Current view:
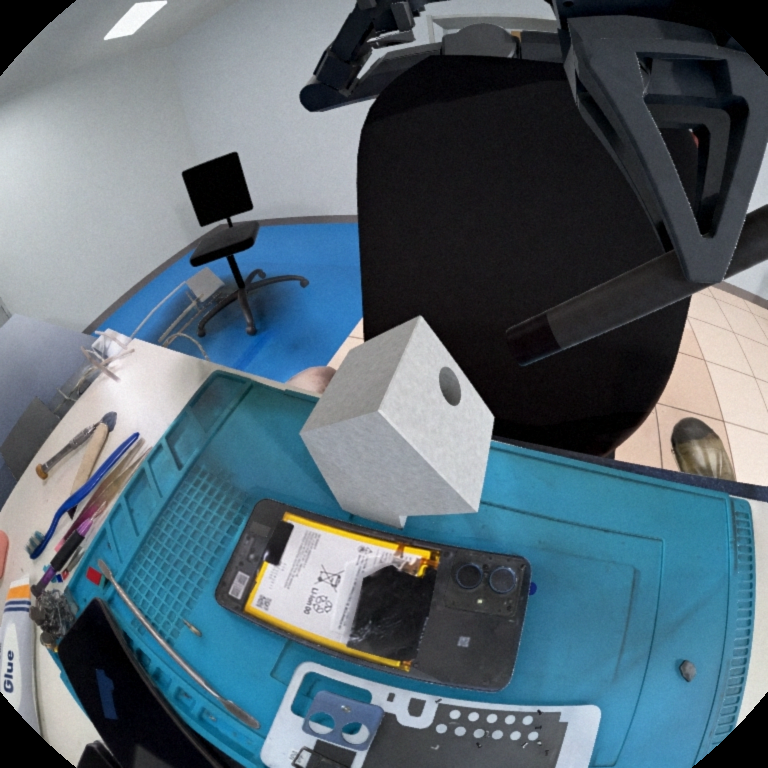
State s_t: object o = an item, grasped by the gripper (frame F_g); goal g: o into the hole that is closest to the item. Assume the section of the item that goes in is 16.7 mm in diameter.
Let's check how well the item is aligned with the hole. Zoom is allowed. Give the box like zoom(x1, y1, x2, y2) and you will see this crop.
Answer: zoom(380, 230, 630, 480)
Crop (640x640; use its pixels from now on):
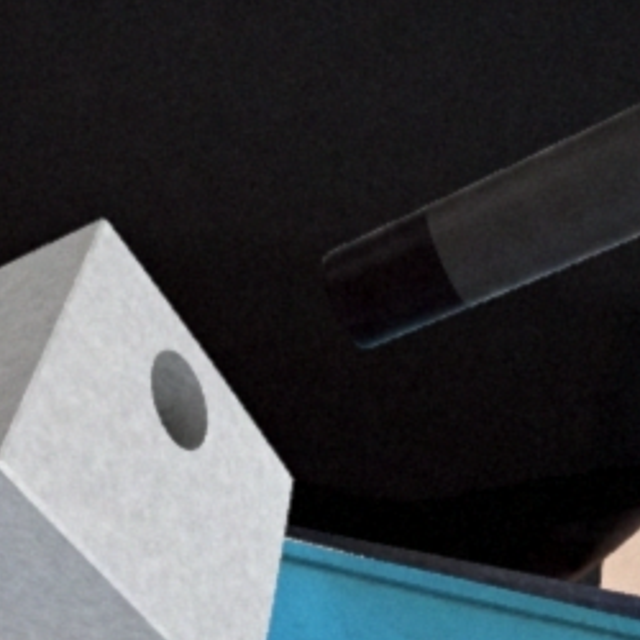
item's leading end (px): (345, 301)
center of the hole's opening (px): (180, 399)
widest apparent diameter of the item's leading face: 103 px
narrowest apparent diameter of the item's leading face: 32 px
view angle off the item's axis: 72 degrees
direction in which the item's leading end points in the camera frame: [-0.68, 0.32, 0.66]
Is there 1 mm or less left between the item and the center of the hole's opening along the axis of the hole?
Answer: no
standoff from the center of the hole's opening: 29.9 mm
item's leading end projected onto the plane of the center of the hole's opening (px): (191, 354)
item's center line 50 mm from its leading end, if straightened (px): (636, 199)
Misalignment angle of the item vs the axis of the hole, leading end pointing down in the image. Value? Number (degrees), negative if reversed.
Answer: 4
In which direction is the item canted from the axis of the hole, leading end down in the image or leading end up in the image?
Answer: down
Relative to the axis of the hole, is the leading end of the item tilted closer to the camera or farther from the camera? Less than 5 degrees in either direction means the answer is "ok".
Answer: ok
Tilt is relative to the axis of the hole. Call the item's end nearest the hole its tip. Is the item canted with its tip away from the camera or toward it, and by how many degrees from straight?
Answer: Tip away from the camera, 2°
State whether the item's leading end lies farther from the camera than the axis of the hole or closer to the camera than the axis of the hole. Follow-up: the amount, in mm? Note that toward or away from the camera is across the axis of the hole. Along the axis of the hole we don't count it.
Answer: farther, 9.1 mm
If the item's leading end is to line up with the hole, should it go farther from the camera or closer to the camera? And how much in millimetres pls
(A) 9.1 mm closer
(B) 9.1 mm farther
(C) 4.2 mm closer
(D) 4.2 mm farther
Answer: A
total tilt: 5 degrees
